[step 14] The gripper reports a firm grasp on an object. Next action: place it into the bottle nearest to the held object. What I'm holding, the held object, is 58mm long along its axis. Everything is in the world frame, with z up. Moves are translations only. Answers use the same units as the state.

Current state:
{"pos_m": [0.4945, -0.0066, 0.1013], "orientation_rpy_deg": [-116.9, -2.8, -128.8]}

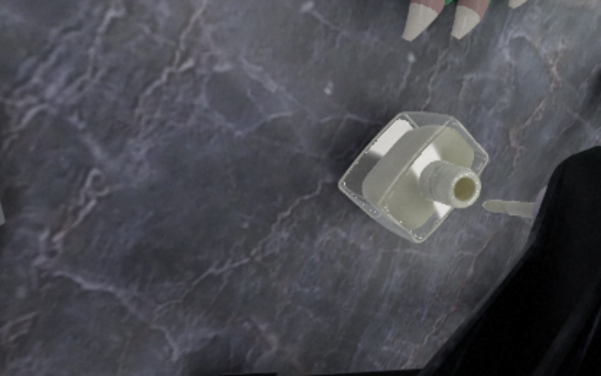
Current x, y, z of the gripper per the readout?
[0.4945, -0.0066, 0.1013]
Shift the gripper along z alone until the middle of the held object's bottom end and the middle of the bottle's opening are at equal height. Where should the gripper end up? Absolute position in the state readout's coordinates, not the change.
[0.4945, -0.0066, 0.0939]
